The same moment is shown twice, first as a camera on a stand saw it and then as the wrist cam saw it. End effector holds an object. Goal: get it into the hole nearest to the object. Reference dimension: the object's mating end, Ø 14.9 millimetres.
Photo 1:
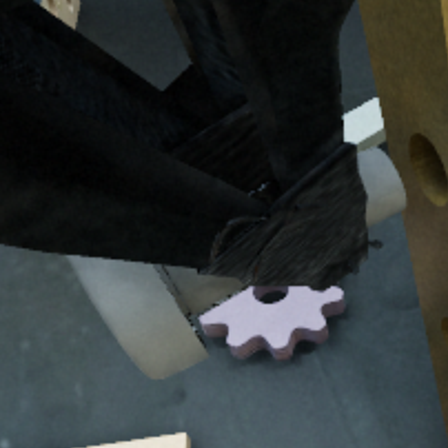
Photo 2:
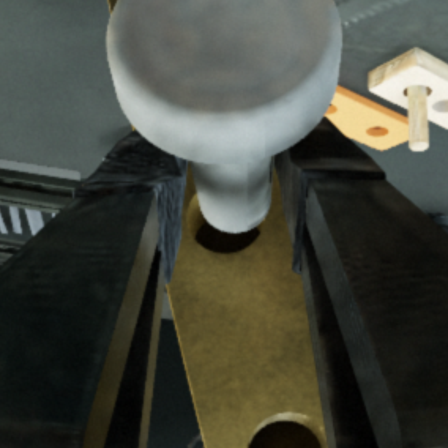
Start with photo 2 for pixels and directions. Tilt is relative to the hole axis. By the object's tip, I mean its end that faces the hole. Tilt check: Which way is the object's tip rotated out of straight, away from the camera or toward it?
The tip is rotated 4° toward the camera.
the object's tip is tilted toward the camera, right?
yes
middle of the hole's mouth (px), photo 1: x=428, y=170
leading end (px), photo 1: x=389, y=178
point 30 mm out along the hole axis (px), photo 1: x=291, y=220
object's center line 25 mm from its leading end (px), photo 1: x=274, y=229
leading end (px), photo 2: x=235, y=200
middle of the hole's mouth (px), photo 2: x=225, y=216
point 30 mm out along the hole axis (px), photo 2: x=219, y=156
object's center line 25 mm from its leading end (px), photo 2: x=230, y=137
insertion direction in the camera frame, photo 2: [0.00, 0.51, 0.86]
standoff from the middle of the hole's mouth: 8.0 mm
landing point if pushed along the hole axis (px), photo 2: x=235, y=214
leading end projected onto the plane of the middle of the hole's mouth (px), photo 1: x=423, y=166
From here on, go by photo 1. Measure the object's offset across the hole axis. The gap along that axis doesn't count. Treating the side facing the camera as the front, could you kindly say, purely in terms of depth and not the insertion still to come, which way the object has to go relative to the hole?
Toward the front
